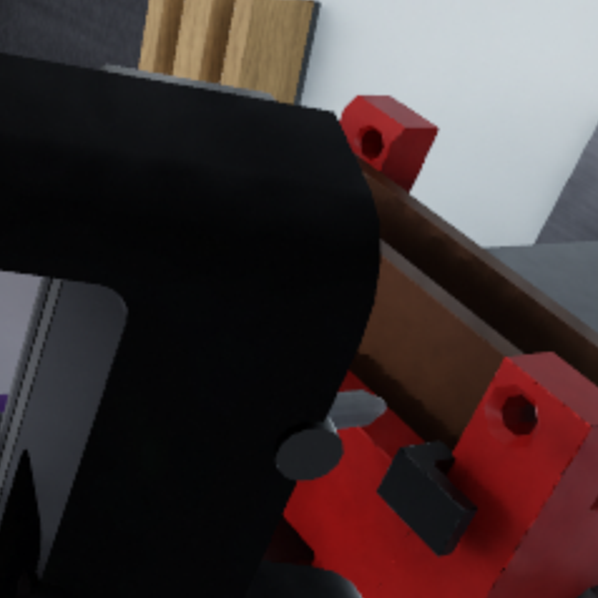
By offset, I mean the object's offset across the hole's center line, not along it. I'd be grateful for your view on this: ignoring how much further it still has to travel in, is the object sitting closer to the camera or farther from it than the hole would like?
closer
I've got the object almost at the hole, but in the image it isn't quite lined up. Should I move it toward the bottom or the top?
bottom
